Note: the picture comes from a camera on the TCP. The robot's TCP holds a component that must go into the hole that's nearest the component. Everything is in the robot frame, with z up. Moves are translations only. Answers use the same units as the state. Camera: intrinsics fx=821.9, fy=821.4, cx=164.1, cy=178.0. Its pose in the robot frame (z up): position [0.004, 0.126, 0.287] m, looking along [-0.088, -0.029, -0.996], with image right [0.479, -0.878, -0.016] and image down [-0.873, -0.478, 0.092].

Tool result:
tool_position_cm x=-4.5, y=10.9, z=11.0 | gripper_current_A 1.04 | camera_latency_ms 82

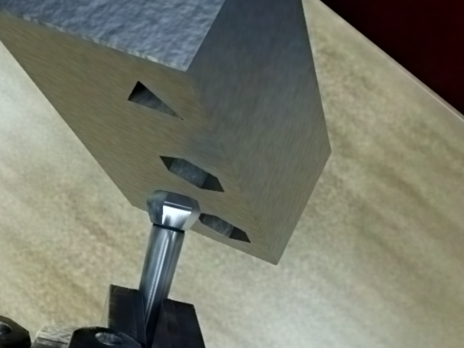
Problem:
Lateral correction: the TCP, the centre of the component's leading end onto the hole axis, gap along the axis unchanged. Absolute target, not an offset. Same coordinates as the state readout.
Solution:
x=-4.7, y=10.8, z=10.6
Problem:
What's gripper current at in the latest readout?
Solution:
1.04 A
